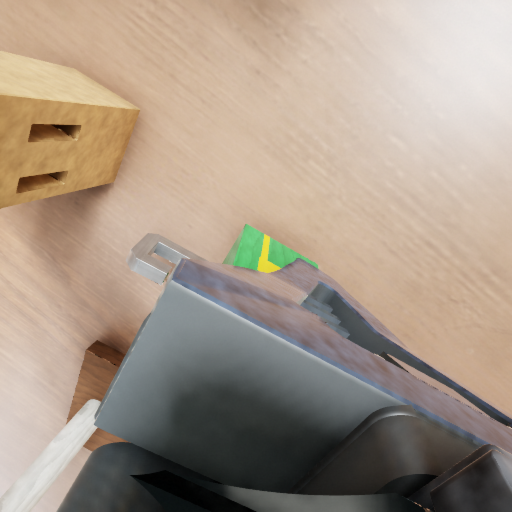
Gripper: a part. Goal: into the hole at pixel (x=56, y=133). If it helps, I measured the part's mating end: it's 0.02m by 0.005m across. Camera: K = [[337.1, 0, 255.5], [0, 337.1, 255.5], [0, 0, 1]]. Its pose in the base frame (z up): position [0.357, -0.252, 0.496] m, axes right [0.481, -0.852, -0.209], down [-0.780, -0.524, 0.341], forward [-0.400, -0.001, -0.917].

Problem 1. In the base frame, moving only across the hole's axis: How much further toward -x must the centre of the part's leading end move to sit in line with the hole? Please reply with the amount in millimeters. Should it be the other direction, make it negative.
-18
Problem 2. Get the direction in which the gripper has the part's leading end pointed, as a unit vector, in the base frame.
[0.02, 0.99, 0.15]
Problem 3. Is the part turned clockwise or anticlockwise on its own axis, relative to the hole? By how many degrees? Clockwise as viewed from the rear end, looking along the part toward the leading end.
0.3° anticlockwise
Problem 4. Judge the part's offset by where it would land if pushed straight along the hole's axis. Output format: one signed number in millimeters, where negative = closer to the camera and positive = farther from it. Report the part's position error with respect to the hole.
6
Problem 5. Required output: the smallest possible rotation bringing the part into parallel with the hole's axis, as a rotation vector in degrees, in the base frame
[-9, 0, 1]
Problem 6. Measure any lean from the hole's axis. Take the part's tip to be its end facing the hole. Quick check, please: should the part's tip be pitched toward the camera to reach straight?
No
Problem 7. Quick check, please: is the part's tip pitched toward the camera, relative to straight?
Yes
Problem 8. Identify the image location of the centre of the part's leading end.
[137, 246]
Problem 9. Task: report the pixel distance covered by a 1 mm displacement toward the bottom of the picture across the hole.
3.2
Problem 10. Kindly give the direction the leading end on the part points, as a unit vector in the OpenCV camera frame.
[-0.86, -0.48, -0.15]
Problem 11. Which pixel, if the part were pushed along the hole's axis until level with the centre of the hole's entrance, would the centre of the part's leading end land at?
[37, 184]
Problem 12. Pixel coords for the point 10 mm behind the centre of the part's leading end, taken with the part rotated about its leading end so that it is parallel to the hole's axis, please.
[162, 262]
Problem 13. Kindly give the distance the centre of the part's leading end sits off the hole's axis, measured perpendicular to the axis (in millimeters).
18
